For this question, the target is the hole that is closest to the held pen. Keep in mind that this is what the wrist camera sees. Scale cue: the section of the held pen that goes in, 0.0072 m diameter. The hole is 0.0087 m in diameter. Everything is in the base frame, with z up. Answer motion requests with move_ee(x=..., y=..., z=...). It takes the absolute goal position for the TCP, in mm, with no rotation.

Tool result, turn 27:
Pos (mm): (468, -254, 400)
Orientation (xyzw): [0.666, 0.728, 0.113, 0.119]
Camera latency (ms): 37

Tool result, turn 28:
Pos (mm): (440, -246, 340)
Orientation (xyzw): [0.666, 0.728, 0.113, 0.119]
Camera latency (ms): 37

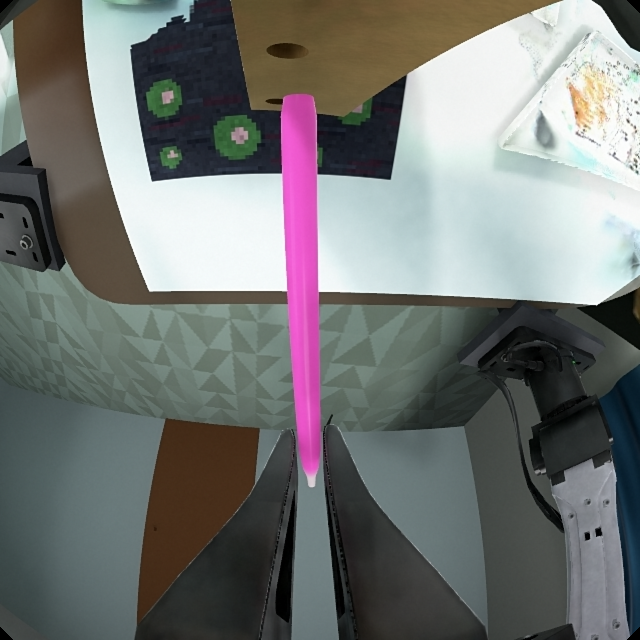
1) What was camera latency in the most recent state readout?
37 ms
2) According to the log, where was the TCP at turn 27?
(468, -254, 400)
